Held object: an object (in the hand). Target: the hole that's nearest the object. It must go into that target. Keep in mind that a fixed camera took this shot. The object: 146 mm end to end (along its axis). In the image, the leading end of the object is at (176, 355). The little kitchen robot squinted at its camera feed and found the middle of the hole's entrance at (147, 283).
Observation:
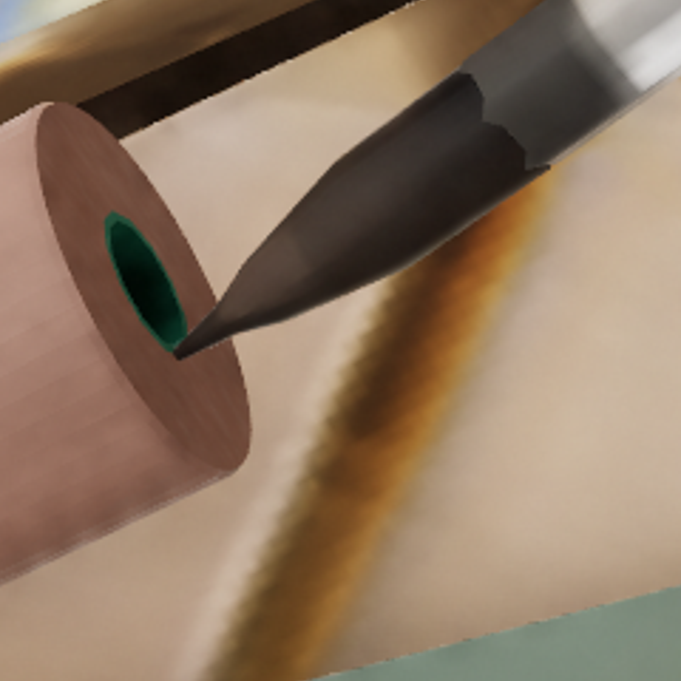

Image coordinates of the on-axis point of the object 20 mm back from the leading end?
(440, 163)
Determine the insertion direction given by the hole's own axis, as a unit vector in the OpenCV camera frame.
[-0.84, 0.44, 0.32]
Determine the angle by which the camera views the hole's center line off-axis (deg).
73°
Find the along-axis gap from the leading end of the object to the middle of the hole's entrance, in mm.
2.1 mm
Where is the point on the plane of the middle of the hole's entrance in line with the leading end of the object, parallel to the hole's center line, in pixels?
(147, 370)
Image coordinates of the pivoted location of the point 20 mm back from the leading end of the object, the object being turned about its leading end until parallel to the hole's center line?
(473, 207)
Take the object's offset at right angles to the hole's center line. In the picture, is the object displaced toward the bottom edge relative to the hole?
Yes
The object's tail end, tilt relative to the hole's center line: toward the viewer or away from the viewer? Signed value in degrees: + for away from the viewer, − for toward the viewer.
-4
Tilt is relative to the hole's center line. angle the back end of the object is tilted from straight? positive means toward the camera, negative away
+4°
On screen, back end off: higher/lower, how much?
Higher, 9°
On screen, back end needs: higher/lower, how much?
Lower, 9°
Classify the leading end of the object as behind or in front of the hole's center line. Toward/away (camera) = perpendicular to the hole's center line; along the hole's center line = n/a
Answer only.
in front
